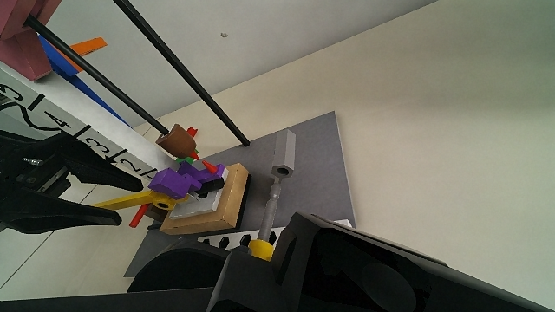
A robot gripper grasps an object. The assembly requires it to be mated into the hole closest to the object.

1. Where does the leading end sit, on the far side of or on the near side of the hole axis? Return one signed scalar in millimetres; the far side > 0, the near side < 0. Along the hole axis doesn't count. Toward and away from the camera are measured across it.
3
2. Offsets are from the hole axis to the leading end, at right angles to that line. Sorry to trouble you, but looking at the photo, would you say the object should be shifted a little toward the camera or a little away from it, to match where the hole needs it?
toward
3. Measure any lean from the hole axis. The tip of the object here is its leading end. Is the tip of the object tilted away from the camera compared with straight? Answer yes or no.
yes
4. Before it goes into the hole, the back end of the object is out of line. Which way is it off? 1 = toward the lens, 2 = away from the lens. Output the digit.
1
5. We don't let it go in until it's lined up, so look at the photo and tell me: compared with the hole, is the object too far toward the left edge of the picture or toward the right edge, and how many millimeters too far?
Toward the left edge, 3 mm
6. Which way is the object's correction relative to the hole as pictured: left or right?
Right
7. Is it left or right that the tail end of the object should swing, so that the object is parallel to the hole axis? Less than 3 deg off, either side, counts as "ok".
right
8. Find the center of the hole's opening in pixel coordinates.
(282, 172)
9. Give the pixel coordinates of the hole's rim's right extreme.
(288, 172)
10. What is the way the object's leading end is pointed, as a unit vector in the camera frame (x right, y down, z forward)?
[0.20, -0.68, 0.70]
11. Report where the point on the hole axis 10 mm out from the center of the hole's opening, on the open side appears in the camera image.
(281, 182)
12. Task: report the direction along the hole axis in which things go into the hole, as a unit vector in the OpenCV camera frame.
[0.10, -0.74, 0.66]
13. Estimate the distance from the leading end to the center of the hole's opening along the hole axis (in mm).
10
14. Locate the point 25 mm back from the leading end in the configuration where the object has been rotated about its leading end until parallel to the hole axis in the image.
(273, 215)
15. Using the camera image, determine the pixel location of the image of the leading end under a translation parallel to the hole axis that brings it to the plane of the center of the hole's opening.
(278, 173)
